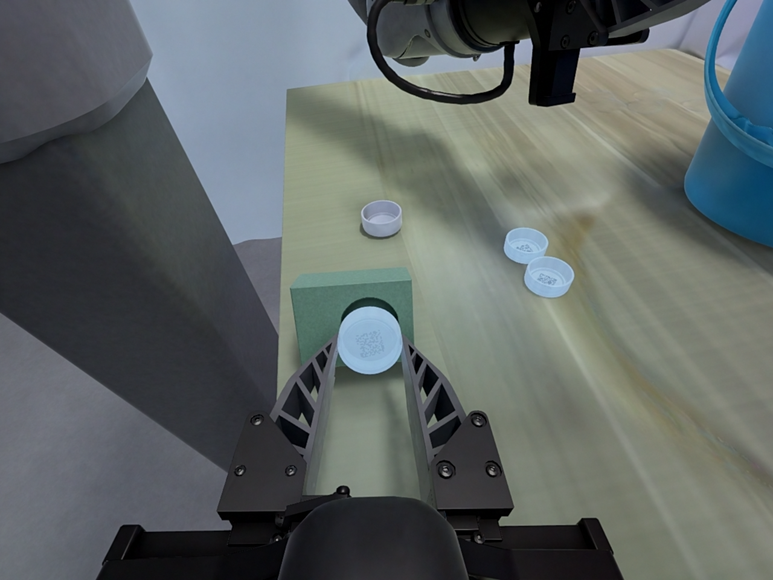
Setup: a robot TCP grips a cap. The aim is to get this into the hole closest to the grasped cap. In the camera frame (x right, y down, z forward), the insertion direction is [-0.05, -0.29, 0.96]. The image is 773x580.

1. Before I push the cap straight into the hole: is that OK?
Yes. It's lined up and straight, so guide it straight in.
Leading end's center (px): (370, 335)
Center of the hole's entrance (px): (369, 325)
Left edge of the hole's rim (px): (340, 325)
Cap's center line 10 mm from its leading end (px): (369, 343)
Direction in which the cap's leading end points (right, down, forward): [-0.04, -0.28, 0.96]
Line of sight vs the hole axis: 22 degrees
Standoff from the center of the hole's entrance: 14 mm
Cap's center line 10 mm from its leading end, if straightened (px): (370, 344)
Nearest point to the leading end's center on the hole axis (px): (369, 335)
